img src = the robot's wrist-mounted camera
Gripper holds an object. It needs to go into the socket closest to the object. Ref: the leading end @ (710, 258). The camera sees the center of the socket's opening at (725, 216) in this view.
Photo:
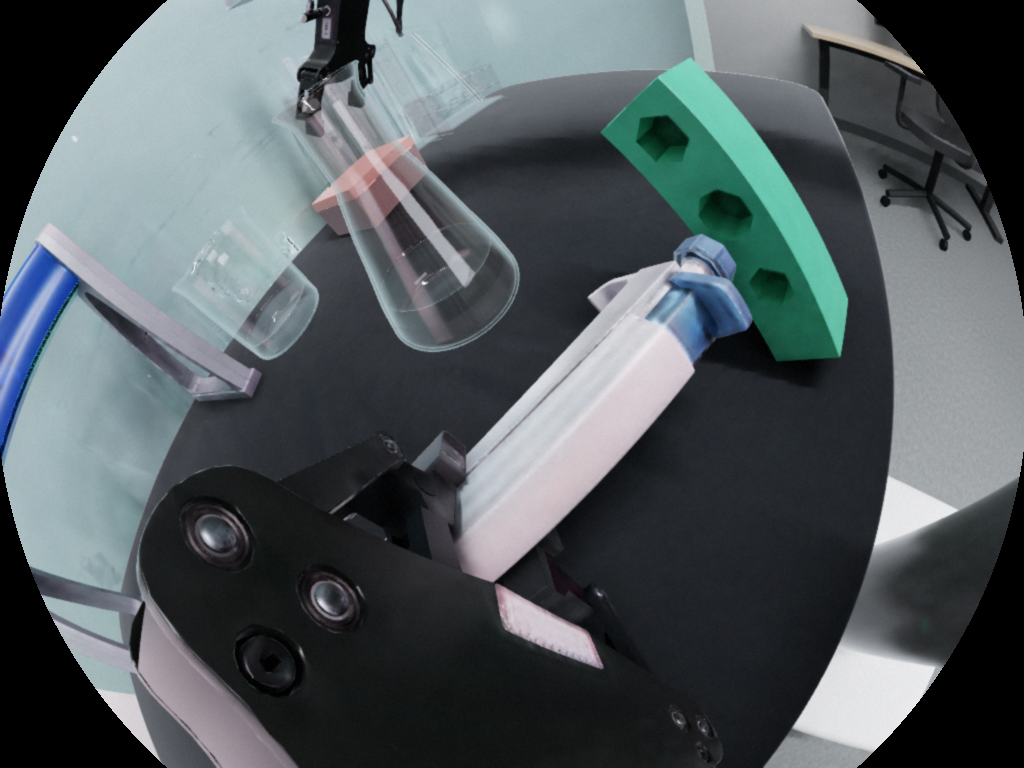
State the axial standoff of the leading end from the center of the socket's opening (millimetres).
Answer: 23.5

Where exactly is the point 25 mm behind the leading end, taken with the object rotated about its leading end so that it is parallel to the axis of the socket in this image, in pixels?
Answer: (680, 317)

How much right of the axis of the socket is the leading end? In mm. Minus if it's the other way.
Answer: 1.8

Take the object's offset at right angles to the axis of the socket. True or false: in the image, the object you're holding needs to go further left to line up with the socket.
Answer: True

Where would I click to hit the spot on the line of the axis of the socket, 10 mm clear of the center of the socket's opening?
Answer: (717, 231)

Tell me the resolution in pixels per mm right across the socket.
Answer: 3.0

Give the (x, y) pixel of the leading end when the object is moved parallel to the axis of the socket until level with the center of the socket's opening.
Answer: (730, 218)

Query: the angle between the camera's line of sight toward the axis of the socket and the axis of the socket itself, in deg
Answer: 36

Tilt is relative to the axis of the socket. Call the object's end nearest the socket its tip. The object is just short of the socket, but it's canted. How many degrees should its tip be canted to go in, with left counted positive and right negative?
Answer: +9°

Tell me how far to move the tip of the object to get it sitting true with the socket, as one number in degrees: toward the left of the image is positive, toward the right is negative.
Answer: 9°

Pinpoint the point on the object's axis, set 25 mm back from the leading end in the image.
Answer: (664, 315)

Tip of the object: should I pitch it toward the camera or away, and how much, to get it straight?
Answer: Away, 9°

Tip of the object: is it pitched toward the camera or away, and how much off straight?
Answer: Toward, 9°
